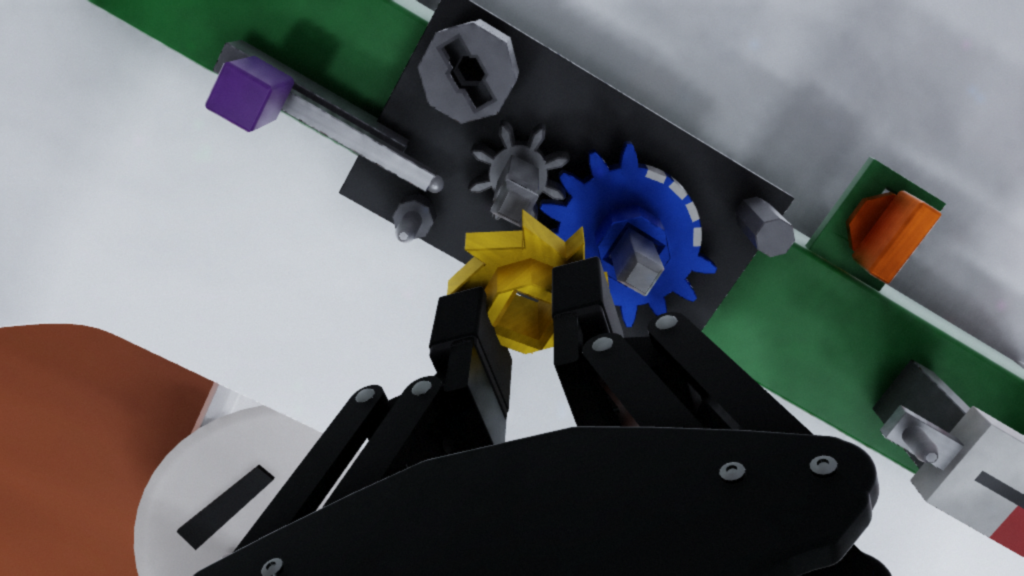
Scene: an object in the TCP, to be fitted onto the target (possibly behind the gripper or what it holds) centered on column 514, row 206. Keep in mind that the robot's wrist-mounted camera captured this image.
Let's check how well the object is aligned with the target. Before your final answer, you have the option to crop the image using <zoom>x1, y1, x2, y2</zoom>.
<zoom>390, 120, 650, 380</zoom>
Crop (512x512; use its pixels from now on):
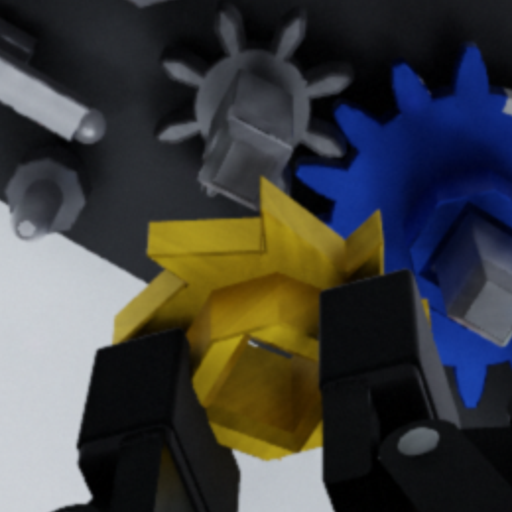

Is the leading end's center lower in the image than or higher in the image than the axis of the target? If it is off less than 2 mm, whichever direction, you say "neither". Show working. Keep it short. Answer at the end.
Leading end at (270, 306), target at (244, 171)
Gap along the axis ≈ 19.3 mm
Pushed straight on, it lands at (273, 253)
Its miss has a component of 82.4 px toward the bottom of the picture
Scale that way ≈ 8.79 px/mm
Offset = 82.4 / 8.79 = 9.4 mm
Answer: lower

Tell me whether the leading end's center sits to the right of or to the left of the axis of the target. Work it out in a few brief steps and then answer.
Leading end at (270, 306), target at (244, 171)
Gap along the axis ≈ 19.3 mm
Pushed straight on, it lands at (273, 253)
Its miss has a component of 29.6 px right
Scale that way ≈ 9.06 px/mm
Offset = 29.6 / 9.06 = 3.3 mm
Answer: right

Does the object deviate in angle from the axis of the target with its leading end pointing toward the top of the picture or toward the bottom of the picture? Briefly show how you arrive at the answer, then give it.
Leading end at (270, 306)
10 mm back along its center line: (272, 368)
If it were straight, that would be at (268, 337)
The difference has a component of 32.7 px toward the bottom of the picture
At about 9.85 px/mm, that's 32.7 / 9.85 = 3.3 mm
Its tail end leans asin(3.3 / 10) = 19° that way, so its leading end points toward the top of the picture
Answer: up

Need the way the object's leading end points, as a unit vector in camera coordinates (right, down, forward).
[0.00, -0.61, 0.79]
